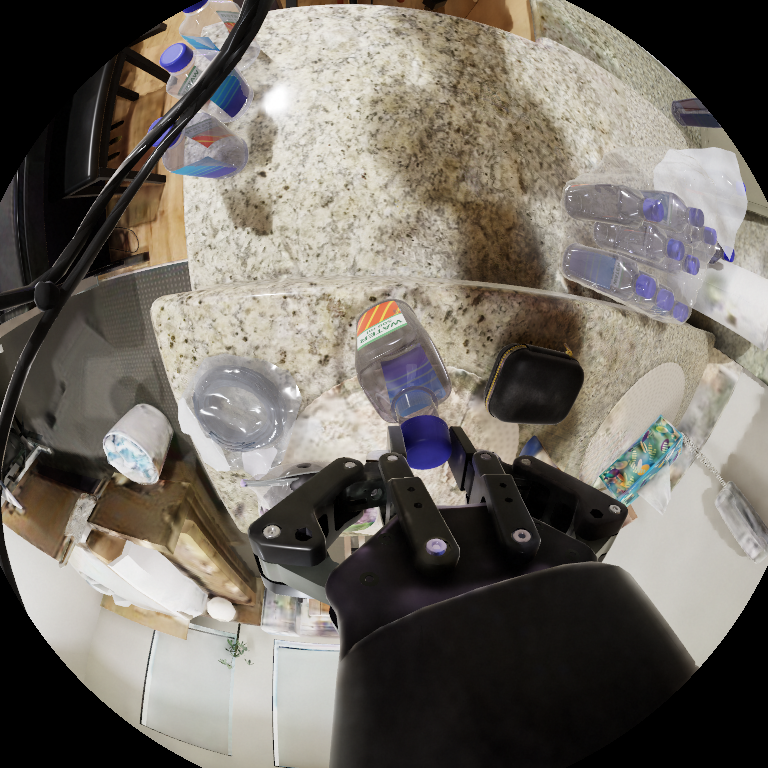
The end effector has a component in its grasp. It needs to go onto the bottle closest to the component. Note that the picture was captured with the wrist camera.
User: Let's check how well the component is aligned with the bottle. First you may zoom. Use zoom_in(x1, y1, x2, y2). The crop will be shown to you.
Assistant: zoom_in(370, 390, 470, 490)
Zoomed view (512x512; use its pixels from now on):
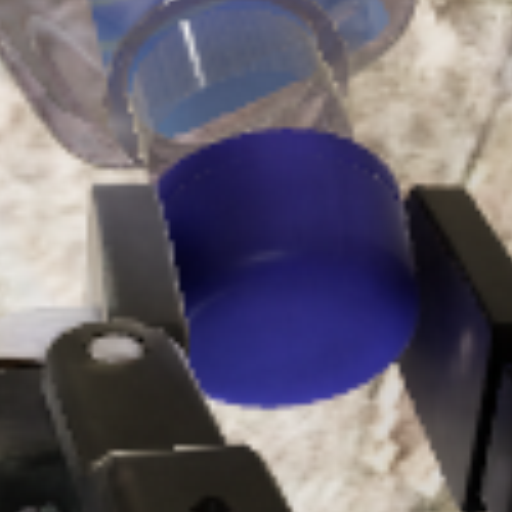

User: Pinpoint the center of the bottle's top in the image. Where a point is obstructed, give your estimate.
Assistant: (251, 159)

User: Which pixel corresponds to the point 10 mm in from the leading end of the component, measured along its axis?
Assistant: (279, 285)

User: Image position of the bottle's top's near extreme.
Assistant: (224, 78)

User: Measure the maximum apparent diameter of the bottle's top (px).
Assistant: 213

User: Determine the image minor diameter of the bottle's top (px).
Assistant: 161

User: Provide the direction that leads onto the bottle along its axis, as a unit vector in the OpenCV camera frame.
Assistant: [-0.11, -0.52, 0.85]

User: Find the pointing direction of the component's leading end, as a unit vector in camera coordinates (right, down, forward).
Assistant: [-0.01, -0.63, 0.77]

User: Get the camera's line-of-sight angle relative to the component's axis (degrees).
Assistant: 49

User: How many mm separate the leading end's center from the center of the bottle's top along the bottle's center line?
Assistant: 7.7 mm

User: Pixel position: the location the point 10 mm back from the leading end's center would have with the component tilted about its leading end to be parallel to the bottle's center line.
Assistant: (289, 276)

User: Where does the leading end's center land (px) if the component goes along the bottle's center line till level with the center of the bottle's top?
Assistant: (257, 177)

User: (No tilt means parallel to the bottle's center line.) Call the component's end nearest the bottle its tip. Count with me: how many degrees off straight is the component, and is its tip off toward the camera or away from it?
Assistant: 6 degrees, toward the camera.

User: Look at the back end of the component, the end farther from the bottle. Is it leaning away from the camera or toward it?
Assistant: Away

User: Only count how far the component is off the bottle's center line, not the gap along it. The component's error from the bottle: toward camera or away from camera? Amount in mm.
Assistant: Away from camera, 2.9 mm.

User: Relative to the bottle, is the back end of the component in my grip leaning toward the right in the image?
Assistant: No
